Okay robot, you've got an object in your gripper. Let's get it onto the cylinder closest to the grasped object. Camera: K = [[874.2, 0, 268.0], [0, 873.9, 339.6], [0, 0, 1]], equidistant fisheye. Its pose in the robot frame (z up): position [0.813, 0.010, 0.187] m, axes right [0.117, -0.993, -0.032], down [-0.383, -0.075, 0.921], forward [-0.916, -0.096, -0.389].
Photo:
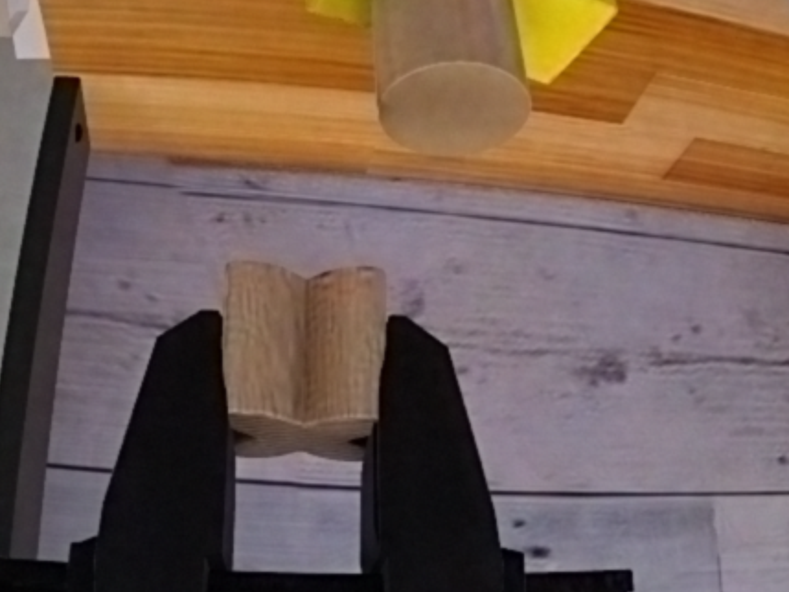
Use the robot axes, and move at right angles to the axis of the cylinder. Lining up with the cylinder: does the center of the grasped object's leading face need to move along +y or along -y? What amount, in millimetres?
-y, 26 mm
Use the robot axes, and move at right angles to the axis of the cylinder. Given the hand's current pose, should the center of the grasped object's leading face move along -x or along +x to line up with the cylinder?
+x
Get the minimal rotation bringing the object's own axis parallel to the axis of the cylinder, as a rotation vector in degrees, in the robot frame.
[0, 0, 0]
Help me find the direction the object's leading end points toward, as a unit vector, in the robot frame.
[0.01, 0.00, -1.00]
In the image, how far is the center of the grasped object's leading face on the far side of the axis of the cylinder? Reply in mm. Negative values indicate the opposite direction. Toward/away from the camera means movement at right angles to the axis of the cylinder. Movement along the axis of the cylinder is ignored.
2
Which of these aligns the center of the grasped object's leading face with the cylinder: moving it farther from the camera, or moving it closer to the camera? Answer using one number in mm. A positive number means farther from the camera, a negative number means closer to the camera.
-2
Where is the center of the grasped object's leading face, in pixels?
[304, 297]
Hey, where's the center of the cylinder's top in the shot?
[454, 113]
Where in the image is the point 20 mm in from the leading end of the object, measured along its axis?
[301, 411]
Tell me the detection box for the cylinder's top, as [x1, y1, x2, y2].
[377, 63, 531, 157]
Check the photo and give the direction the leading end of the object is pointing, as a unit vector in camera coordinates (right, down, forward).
[0.04, -0.92, 0.38]
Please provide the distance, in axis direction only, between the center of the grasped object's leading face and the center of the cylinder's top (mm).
36 mm
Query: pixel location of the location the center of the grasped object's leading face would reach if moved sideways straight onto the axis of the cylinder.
[469, 287]
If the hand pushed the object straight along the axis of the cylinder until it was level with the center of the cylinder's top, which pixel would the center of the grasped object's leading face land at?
[306, 125]
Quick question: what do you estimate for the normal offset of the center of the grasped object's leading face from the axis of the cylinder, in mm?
28 mm
